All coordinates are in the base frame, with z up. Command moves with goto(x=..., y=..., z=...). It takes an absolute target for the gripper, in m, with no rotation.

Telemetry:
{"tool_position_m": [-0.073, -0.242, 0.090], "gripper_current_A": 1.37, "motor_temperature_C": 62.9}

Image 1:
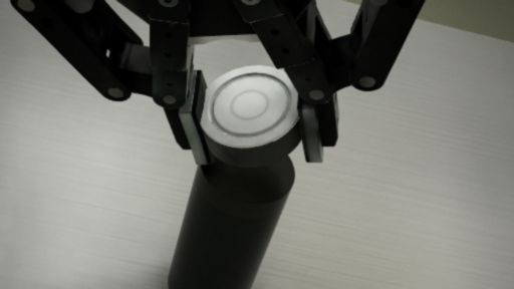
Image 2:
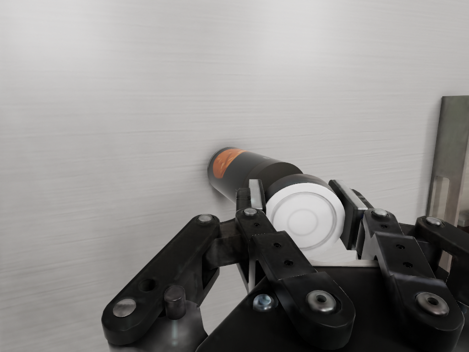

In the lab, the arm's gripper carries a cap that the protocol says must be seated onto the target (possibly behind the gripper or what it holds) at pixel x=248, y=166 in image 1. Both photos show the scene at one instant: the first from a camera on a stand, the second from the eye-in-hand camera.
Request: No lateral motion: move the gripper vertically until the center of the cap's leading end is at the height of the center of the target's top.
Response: goto(x=-0.073, y=-0.242, z=0.066)
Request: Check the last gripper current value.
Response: 1.37 A
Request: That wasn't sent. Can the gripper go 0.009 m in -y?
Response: goto(x=-0.073, y=-0.251, z=0.090)
